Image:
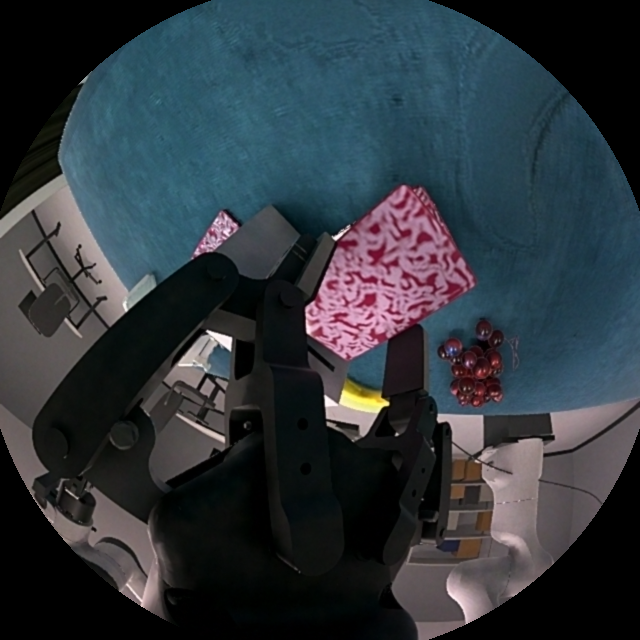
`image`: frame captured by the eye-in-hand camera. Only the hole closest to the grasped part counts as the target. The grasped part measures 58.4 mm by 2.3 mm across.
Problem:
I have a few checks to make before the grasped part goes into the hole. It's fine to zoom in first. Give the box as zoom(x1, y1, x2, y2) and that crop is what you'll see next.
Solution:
zoom(250, 130, 570, 450)
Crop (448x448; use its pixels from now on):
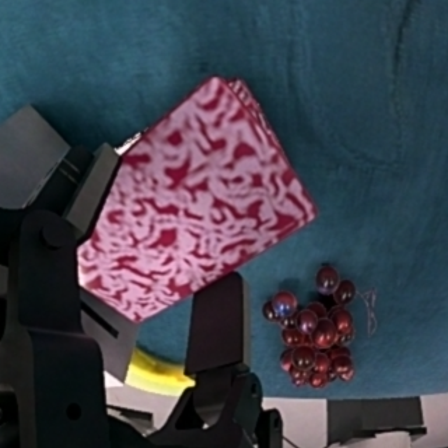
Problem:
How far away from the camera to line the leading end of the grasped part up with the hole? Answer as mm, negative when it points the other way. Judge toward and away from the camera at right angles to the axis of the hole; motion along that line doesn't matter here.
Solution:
-0.3
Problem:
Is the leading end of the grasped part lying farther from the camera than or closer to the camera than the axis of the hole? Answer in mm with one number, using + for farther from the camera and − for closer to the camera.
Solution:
0.3
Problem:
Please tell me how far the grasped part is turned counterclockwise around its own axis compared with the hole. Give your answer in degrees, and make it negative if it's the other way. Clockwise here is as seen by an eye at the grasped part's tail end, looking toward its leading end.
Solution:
1
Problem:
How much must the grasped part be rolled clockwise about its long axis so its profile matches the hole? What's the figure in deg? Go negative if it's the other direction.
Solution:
1
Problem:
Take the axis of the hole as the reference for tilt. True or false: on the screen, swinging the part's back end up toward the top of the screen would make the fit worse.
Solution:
True
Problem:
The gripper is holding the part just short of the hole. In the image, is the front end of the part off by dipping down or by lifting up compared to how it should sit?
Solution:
down
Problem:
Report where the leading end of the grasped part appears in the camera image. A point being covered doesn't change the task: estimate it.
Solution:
(87, 287)
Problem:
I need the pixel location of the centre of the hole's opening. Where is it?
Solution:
(67, 292)
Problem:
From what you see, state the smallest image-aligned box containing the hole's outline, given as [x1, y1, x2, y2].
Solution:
[14, 244, 111, 333]
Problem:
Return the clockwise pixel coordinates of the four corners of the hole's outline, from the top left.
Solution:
(18, 244), (111, 326), (109, 333), (14, 250)
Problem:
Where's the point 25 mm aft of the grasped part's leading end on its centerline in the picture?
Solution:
(130, 256)
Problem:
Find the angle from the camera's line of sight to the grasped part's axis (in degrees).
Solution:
50
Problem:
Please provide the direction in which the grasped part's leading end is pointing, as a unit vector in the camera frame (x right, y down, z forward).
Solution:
[-0.64, 0.48, 0.59]
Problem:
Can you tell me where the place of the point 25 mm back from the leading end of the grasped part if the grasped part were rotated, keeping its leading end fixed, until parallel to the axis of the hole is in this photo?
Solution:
(134, 269)
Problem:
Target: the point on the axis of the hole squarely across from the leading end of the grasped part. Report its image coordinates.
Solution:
(85, 285)
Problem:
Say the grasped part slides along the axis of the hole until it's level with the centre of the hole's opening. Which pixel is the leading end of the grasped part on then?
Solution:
(68, 294)
